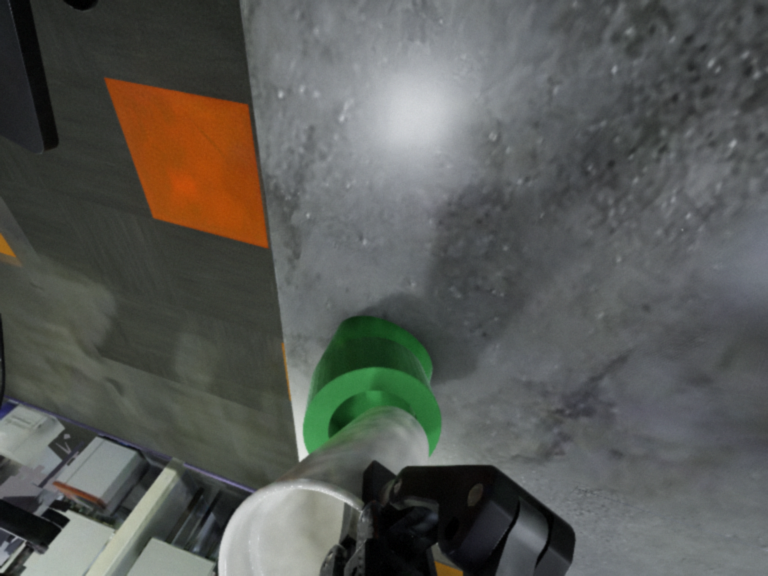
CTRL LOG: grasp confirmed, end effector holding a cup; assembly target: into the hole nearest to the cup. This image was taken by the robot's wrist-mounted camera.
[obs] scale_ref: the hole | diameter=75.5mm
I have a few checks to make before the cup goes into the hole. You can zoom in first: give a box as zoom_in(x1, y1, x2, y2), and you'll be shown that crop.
zoom_in(280, 266, 590, 576)
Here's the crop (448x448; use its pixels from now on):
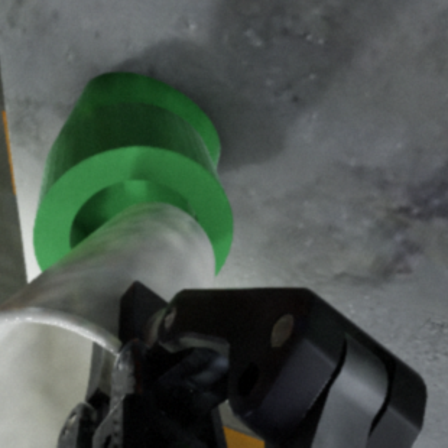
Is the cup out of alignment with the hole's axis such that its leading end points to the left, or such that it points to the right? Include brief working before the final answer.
Leading end at (156, 259)
50 mm back along its center line: (132, 303)
If it were straight, that would be at (168, 331)
The difference has a component of 32.3 px to the left
At about 2.15 px/mm, that's 32.3 / 2.15 = 15.0 mm
Its back end leans asin(15.0 / 50) = 17° that way, so its leading end points to the right
Answer: Right
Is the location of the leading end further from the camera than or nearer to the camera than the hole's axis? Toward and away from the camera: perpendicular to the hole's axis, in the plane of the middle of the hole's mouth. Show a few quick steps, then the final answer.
Leading end at (156, 259), hole at (134, 237)
Gap along the axis ≈ 17.8 mm
Pushed straight in, it lands at (153, 238)
Its miss has a component of 4.0 px further from the camera
Scale that way ≈ 1.46 px/mm
Offset = 4.0 / 1.46 = 2.7 mm
Answer: Further
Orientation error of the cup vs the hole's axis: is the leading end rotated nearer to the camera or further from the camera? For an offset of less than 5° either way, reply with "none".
Further
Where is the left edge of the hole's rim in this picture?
(70, 247)
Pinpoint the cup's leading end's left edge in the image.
(102, 261)
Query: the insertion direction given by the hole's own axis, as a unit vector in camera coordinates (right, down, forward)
[-0.10, -0.28, 0.95]
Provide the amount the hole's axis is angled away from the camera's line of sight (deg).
37°
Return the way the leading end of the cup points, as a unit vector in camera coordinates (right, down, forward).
[0.24, -0.01, 0.97]
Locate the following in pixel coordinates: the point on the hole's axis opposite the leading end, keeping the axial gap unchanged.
(137, 258)
